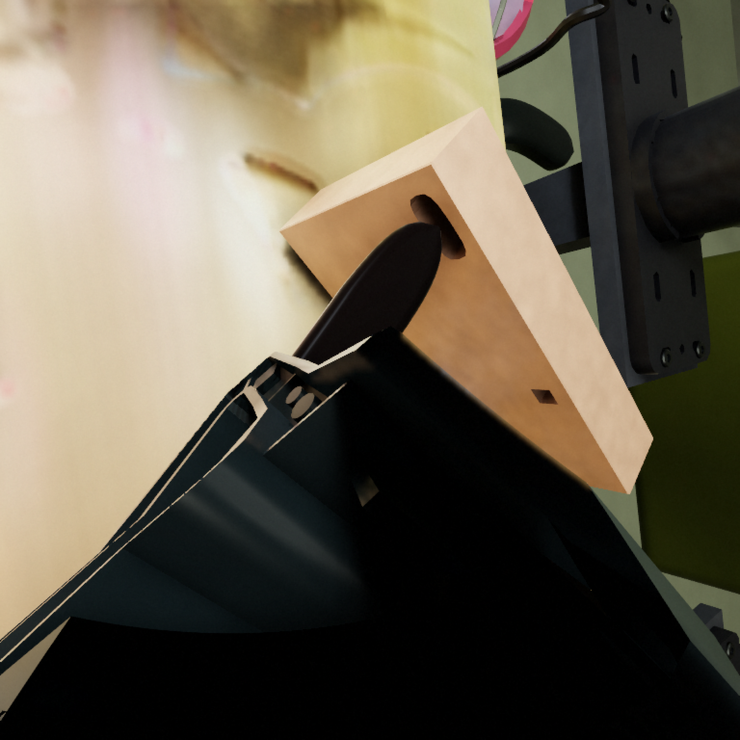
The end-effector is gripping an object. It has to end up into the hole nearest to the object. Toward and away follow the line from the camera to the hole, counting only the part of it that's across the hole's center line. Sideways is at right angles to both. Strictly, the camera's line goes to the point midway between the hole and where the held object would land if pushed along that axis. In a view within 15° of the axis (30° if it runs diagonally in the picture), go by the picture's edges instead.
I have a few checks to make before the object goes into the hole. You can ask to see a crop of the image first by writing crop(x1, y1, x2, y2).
crop(250, 80, 590, 420)
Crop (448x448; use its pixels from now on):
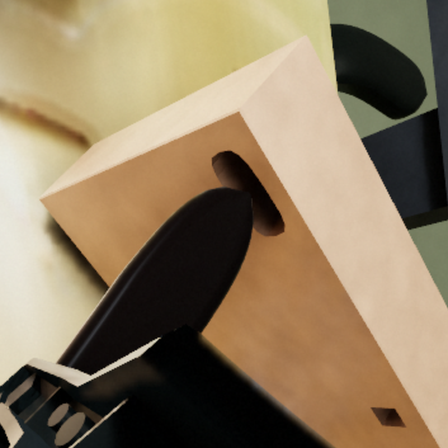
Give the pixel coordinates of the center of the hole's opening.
(248, 195)
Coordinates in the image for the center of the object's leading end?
(239, 198)
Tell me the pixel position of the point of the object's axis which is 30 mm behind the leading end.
(137, 331)
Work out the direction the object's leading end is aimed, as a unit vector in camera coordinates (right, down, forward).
[0.55, -0.75, 0.37]
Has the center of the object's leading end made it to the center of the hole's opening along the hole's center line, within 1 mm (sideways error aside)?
no
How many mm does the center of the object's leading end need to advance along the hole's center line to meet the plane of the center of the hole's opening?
6.5 mm
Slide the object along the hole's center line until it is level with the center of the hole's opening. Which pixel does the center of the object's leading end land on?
(259, 175)
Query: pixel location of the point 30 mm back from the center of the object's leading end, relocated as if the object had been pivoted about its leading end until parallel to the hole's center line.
(135, 324)
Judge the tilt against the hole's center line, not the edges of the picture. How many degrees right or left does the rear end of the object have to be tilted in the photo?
2° left.
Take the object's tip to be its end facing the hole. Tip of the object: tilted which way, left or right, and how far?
2° to the left
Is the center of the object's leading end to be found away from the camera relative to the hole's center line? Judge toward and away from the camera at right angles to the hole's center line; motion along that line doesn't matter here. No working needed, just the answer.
no
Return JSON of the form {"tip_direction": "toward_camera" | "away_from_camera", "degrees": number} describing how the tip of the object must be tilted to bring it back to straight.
{"tip_direction": "away_from_camera", "degrees": 3}
